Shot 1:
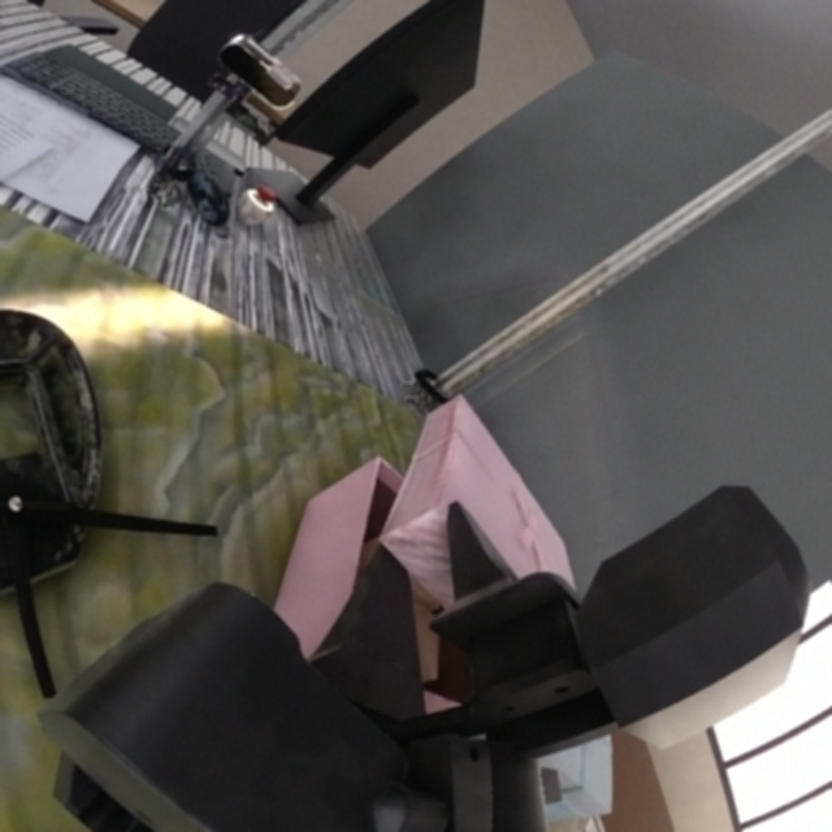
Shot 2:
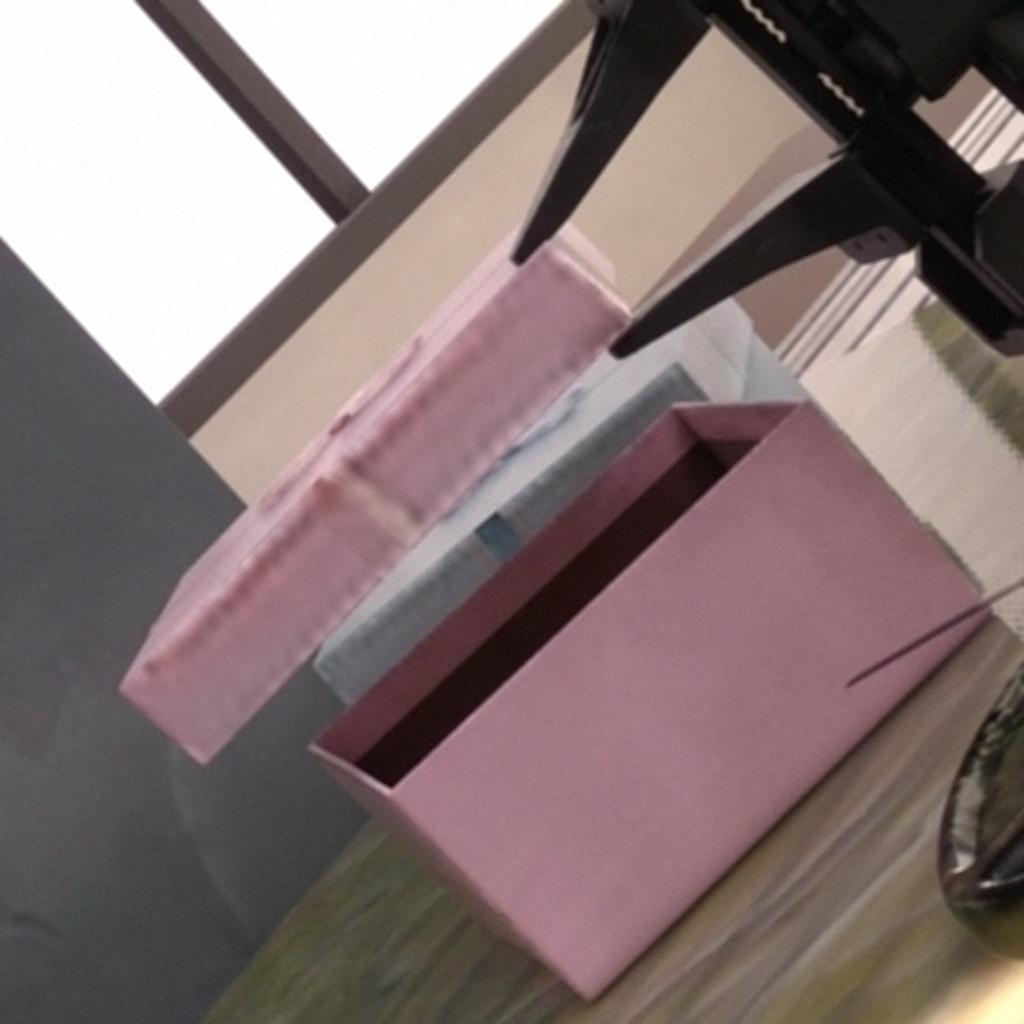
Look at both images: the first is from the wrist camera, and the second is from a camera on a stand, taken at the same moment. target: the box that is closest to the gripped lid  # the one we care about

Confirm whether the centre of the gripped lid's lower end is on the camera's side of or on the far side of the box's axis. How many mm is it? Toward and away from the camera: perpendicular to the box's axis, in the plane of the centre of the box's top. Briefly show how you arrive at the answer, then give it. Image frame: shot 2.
Shot 2: leading end at (426, 497), box at (541, 584)
Shot 1: leading end at (486, 553), box at (443, 593)
Let g be the gap along the axis, d the offset away from shot 2's camera, and s the offset to the right in shot 2
s ≈ -7.2 mm
In shot 2 it looks 37.3 mm out along the axis: 0.99 g + 0.17 d = 37.3
In shot 1 it looks -11.8 mm across the axis (down is positive): 0.73 d + 0.69 s = -11.8
Solving: g = 39.3 mm, d = -9.4 mm
Answer: camera's side, 9.4 mm
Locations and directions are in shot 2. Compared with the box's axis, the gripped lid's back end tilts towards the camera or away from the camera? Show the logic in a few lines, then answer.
If it were straight, the gripped lid would be seen about 83° from end-on
It's seen about 85° from end-on
Its back end leans 85 - 83 = 2° away from the camera, so its leading end points towards the camera
Answer: away
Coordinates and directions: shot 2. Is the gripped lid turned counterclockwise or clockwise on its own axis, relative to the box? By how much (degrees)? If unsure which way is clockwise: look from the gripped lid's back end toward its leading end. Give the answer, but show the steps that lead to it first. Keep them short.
Across its leading end, its midline runs from (229, 702) to (627, 289)
Matched to the box, that would run from (229, 711) to (620, 288)
So it's rolled about 14° clockwise
Answer: clockwise, 14 deg
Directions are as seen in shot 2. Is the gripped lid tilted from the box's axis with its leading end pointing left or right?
right
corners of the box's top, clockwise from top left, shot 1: (378, 453), (496, 558), (509, 724), (336, 653)
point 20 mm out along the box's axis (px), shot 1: (468, 582)
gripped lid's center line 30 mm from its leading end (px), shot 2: (344, 420)
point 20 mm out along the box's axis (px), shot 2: (491, 529)
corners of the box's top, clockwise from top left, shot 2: (304, 748), (675, 400), (810, 397), (383, 800)
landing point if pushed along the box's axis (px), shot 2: (525, 606)
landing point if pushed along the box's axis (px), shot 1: (435, 577)
